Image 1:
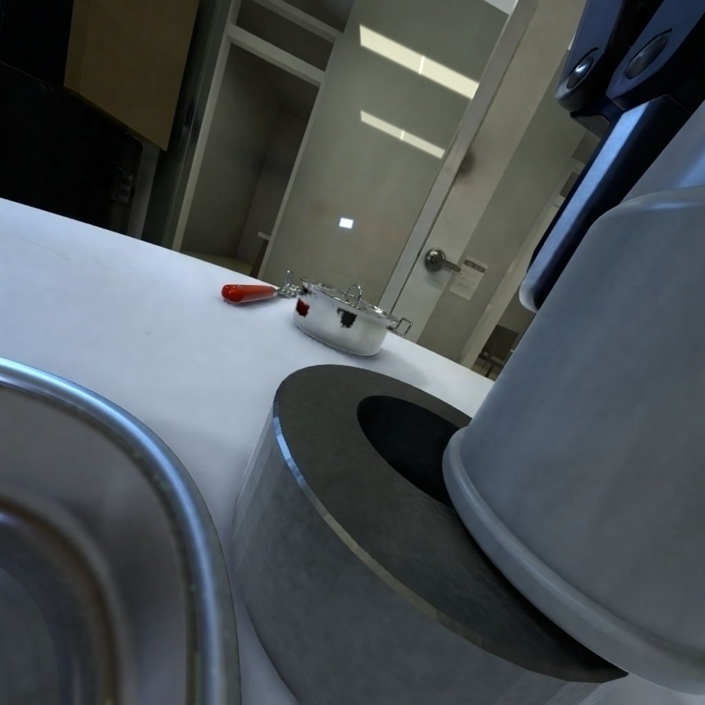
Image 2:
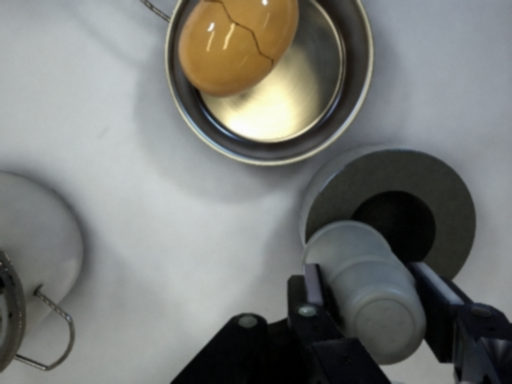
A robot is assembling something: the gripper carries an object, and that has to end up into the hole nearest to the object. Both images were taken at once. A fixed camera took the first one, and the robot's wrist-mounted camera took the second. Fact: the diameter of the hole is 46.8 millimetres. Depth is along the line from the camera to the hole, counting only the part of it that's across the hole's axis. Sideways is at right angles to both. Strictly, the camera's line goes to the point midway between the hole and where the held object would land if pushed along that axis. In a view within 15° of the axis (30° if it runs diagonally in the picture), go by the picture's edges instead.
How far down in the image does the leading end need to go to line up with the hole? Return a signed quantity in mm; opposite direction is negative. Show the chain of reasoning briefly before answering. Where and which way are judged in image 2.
Leading end at (346, 263), hole at (390, 234)
Gap along the axis ≈ 4.7 mm
Pushed straight in, it lands at (343, 259)
Its miss has a component of 25.3 px down in the image
Scale that way ≈ 1.79 px/mm
Offset = 25.3 / 1.79 = 14.1 mm
Answer: -14.1
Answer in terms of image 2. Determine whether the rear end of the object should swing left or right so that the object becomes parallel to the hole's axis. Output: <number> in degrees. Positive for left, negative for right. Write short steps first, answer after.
Leading end at (346, 263)
50 mm back along its center line: (368, 301)
If it were straight, that would be at (377, 317)
The difference has a component of 9.9 px left
At about 2.58 px/mm, that's 9.9 / 2.58 = 3.8 mm
Its rear end leans asin(3.8 / 50) = 4° that way, so its leading end points right
Answer: -4
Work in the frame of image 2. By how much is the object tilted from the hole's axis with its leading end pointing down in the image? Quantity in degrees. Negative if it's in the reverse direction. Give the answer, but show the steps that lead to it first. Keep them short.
Leading end at (346, 263)
50 mm back along its center line: (368, 301)
If it were straight, that would be at (377, 317)
The difference has a component of 15.4 px up in the image
At about 2.33 px/mm, that's 15.4 / 2.33 = 6.6 mm
Its rear end leans asin(6.6 / 50) = 8° that way, so its leading end points down in the image
Answer: 8
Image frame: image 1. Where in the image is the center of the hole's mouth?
(434, 443)
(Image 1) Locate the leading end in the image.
(552, 520)
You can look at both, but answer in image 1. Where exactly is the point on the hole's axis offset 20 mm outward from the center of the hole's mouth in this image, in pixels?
(472, 380)
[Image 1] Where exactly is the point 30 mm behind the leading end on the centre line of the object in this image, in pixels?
(654, 392)
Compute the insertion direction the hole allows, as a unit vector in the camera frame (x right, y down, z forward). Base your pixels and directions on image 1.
[-0.40, 0.88, 0.25]
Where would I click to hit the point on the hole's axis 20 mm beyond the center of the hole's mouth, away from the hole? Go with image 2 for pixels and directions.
(406, 249)
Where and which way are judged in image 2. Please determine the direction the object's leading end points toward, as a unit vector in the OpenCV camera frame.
[0.06, -0.11, 0.99]
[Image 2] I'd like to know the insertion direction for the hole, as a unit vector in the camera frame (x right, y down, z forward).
[-0.01, -0.24, 0.97]
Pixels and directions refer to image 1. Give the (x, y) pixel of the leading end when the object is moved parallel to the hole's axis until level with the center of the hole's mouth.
(539, 537)
